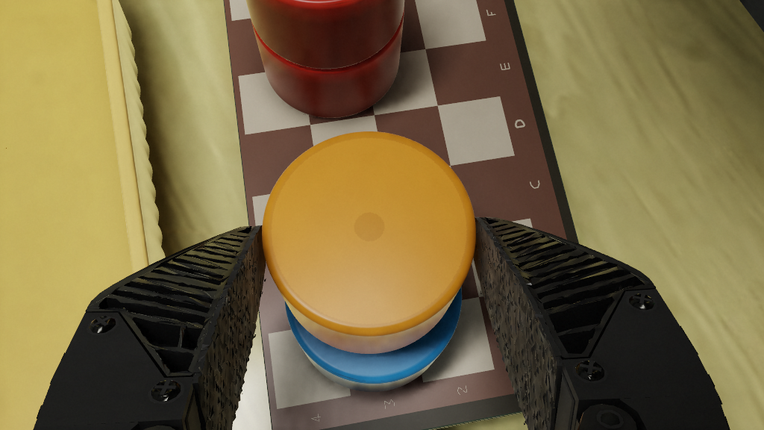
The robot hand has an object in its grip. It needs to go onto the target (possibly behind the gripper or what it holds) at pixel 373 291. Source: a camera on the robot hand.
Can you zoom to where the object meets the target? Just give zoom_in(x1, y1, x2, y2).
zoom_in(270, 80, 620, 430)
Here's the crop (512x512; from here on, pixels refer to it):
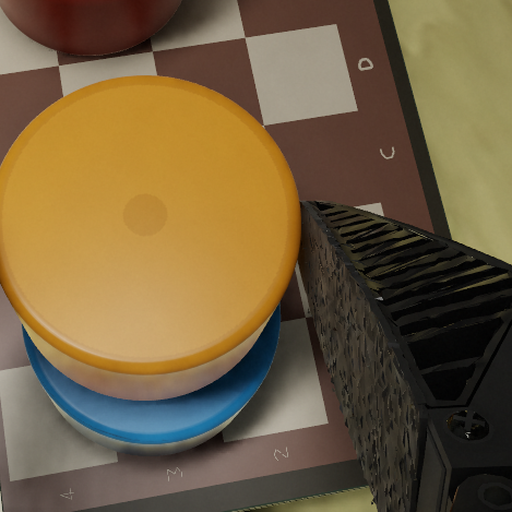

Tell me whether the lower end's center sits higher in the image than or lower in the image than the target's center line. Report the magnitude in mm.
higher, 7 mm

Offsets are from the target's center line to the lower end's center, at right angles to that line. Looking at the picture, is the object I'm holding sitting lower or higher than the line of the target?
higher

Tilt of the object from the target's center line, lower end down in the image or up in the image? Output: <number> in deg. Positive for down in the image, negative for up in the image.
0.2

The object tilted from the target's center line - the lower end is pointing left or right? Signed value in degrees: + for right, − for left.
0.2

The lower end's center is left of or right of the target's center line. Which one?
left

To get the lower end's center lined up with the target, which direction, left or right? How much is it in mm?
right, 2 mm
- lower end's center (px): [144, 269]
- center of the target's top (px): [151, 309]
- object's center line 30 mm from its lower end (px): [145, 226]
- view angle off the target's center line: 12.4°
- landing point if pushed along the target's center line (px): [144, 274]
